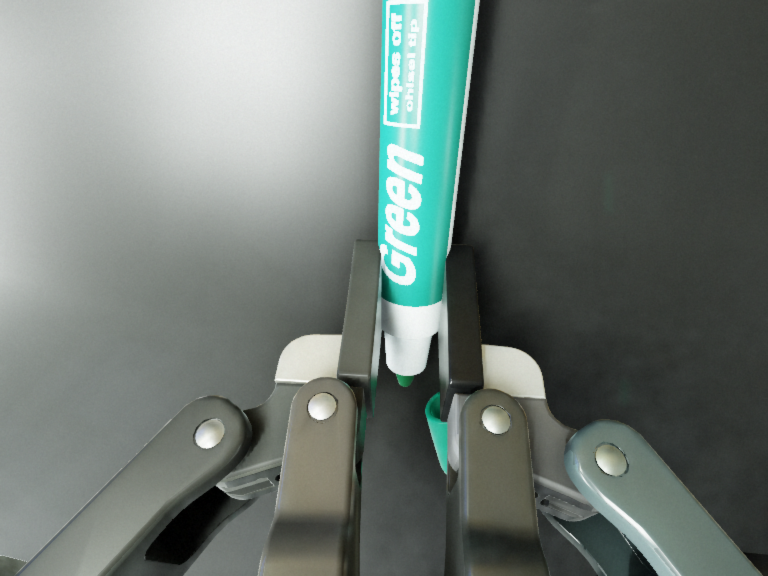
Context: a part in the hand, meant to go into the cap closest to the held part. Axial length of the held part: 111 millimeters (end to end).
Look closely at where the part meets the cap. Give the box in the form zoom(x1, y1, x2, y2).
zoom(310, 270, 530, 490)
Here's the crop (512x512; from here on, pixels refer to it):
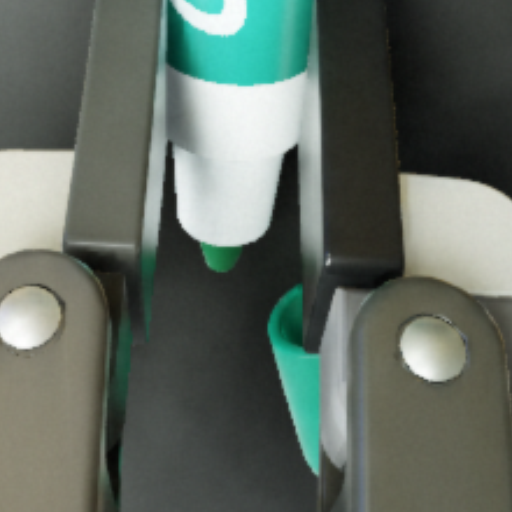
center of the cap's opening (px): (326, 311)
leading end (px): (220, 264)
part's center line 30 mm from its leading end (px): (234, 51)
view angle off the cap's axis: 52°
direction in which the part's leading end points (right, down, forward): [-0.03, 0.89, 0.46]
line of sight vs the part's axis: 50°
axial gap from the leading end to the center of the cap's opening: 12.9 mm
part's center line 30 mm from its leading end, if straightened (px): (128, 58)
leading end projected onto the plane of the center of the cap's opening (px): (255, 342)
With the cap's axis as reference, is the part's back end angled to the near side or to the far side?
near side
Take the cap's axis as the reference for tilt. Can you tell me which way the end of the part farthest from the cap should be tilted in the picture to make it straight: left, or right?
Left
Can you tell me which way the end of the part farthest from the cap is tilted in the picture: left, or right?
Right
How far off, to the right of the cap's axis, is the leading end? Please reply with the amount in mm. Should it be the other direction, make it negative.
-10.0
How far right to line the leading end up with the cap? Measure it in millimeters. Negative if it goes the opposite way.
+10.0
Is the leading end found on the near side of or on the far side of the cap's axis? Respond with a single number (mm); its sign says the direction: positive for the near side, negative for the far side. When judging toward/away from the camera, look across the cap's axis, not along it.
+0.1
